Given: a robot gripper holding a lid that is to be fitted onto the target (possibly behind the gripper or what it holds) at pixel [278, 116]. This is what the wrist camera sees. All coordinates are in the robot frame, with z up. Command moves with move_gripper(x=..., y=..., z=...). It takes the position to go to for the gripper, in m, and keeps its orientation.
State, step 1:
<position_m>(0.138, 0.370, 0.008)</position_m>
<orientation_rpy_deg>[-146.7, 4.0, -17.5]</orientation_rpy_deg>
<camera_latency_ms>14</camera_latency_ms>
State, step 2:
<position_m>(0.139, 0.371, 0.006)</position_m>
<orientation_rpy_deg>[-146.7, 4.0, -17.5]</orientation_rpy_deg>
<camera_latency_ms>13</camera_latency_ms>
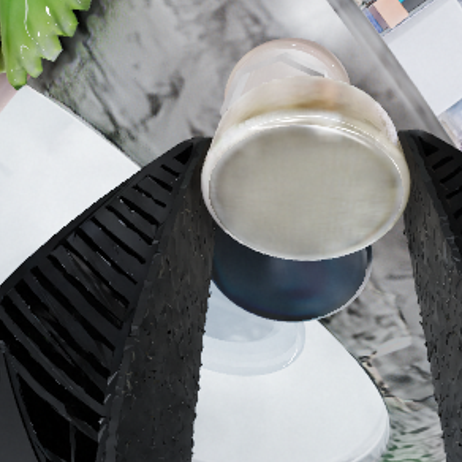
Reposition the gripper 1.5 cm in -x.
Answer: move_gripper(x=0.124, y=0.371, z=0.006)
